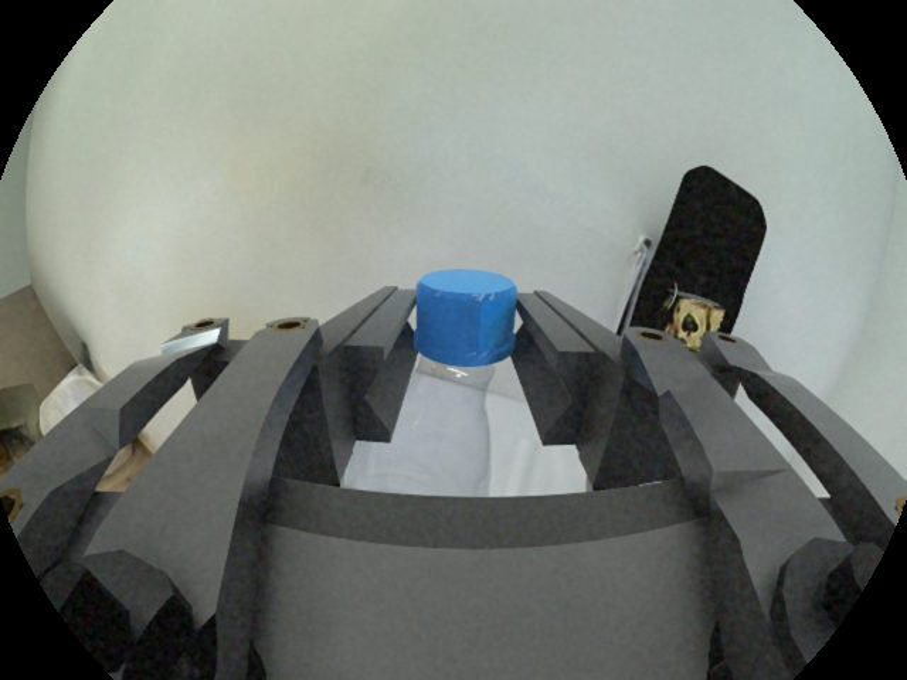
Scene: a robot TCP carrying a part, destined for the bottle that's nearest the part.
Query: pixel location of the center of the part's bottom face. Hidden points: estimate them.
[464, 341]
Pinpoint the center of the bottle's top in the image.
[459, 357]
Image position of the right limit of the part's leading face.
[514, 347]
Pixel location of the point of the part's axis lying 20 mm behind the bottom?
[467, 282]
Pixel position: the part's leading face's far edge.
[470, 323]
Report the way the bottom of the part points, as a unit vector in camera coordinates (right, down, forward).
[-0.03, 0.90, 0.43]
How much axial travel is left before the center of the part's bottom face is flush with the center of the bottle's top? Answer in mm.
6.1 mm
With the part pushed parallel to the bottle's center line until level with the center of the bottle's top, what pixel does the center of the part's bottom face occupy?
[458, 357]
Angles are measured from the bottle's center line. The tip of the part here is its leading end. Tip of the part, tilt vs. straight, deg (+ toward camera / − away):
-3.2°
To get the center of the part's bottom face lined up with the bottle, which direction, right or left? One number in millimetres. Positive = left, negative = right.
-0.2
